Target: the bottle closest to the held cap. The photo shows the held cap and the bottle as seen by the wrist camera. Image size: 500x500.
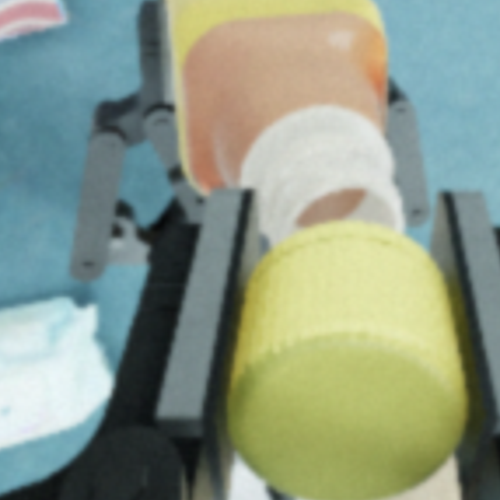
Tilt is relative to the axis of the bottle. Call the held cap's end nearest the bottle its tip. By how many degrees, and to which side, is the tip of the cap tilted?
14.1° to the right
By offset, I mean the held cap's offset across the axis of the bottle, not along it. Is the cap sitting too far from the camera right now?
No
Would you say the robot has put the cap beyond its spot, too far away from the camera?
No
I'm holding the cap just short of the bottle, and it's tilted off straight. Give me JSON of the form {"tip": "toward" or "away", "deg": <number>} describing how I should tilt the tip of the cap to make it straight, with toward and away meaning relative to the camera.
{"tip": "toward", "deg": 4.9}
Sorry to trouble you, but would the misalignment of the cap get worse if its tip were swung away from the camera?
Yes
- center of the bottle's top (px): (343, 237)
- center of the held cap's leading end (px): (346, 302)
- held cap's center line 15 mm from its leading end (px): (347, 385)
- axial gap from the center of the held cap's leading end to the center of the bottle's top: 23 mm
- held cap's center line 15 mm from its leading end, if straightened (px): (376, 381)
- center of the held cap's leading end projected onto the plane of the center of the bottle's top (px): (312, 213)
